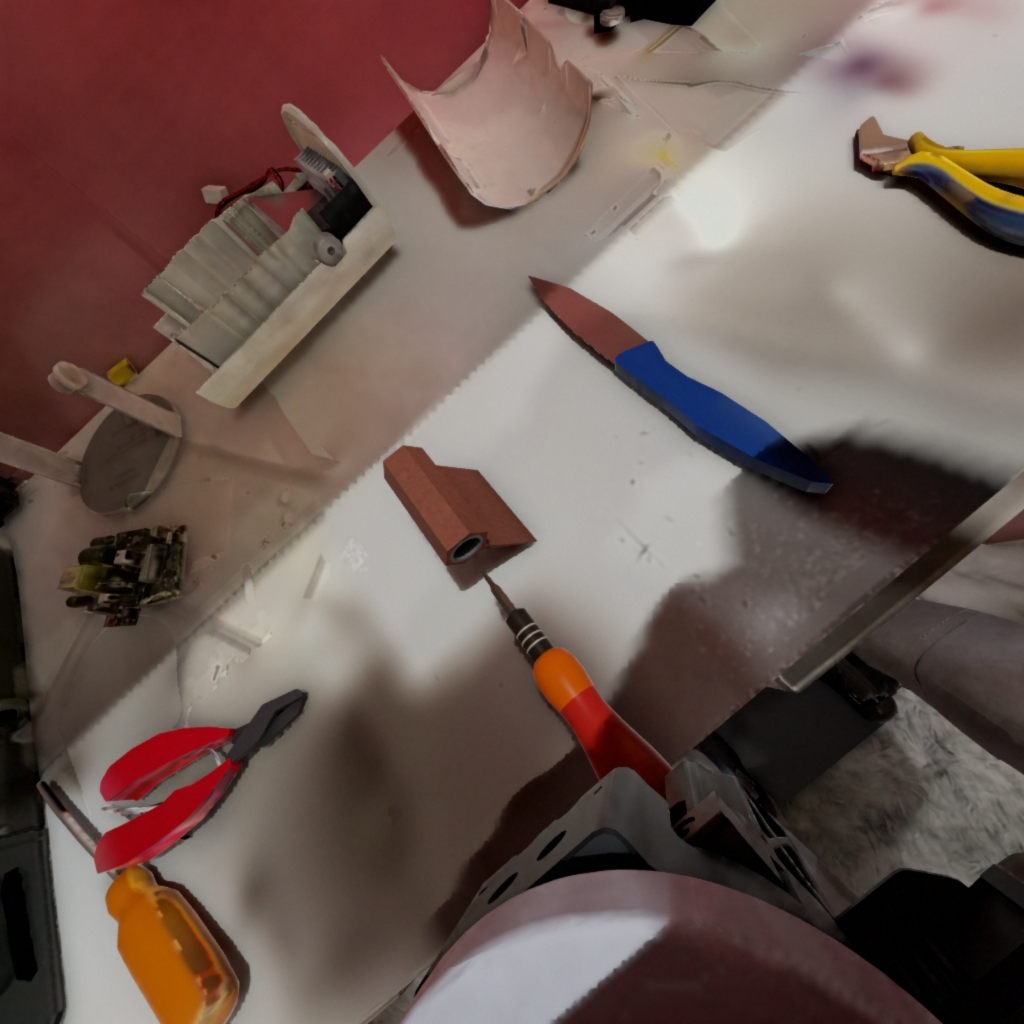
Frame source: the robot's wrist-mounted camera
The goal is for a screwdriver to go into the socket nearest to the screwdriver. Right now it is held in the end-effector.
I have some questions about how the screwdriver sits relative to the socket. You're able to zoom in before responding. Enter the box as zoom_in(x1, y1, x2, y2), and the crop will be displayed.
zoom_in(430, 490, 570, 630)
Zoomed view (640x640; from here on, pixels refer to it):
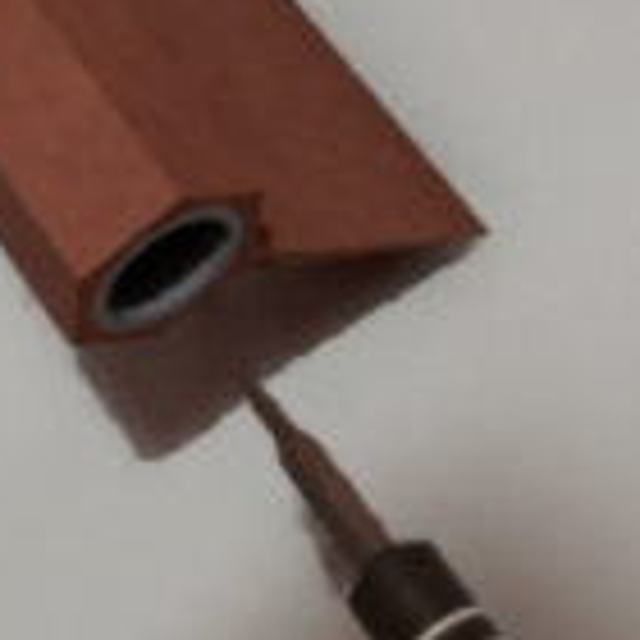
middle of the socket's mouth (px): (169, 269)
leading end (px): (244, 378)
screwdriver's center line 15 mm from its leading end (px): (338, 505)
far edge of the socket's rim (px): (187, 294)
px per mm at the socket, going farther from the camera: 4.7
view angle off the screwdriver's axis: 63 degrees
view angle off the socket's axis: 64 degrees
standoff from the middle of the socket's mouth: 13 mm
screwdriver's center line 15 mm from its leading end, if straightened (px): (341, 509)
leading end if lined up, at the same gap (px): (247, 375)
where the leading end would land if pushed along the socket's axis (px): (167, 273)
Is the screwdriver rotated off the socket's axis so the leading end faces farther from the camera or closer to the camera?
farther
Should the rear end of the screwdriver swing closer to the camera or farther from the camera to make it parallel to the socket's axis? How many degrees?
5 degrees farther
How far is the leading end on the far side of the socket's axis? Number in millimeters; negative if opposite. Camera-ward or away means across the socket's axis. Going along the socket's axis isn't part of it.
0
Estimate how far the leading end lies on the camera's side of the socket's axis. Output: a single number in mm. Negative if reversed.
0
